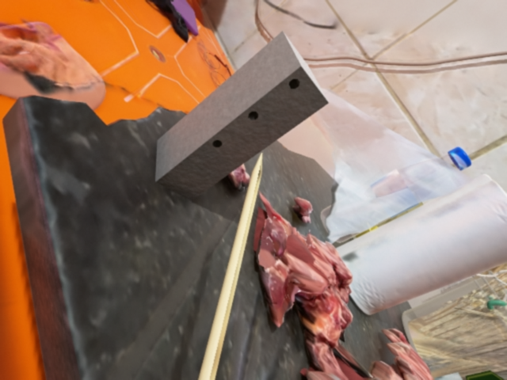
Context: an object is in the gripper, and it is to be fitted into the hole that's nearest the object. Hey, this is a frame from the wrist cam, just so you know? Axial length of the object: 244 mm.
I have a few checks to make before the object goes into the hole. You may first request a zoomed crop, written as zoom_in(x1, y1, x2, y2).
zoom_in(200, 90, 310, 200)
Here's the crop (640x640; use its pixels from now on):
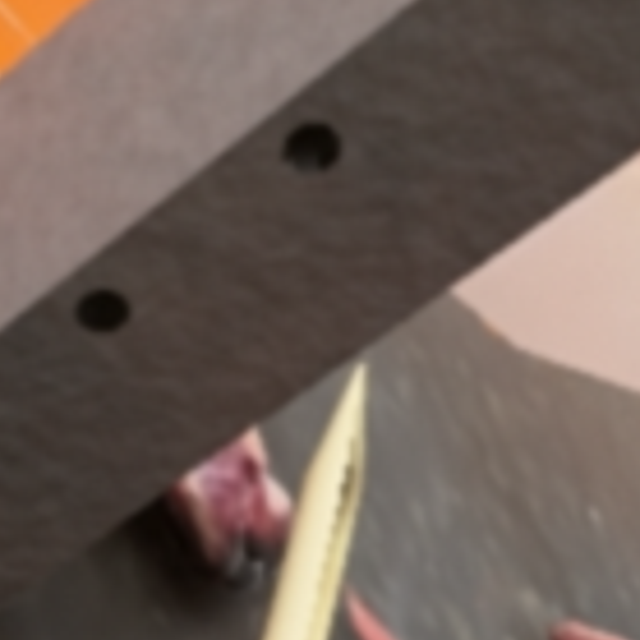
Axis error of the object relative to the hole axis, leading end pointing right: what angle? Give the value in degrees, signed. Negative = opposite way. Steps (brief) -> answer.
Leading end at (361, 366)
30 mm back along its center line: (303, 606)
If it were straight, that would be at (430, 621)
The difference has a component of 118.1 px left
At about 12.65 px/mm, that's 118.1 / 12.65 = 9.3 mm
Its rear end leans asin(9.3 / 30) = 18° that way, so its leading end points right
Answer: 18
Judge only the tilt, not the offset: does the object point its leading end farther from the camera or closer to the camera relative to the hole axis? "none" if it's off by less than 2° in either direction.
farther
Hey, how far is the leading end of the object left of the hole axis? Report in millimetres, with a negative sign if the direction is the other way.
0.9
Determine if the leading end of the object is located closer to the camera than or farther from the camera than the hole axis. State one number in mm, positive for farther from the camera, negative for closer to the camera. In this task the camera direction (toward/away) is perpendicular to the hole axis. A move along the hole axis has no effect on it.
2.7
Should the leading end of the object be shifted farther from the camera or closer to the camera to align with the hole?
closer
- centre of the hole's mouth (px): (312, 148)
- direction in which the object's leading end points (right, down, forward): [0.17, -0.71, 0.68]
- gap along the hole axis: 28.9 mm
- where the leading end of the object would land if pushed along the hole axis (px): (309, 172)
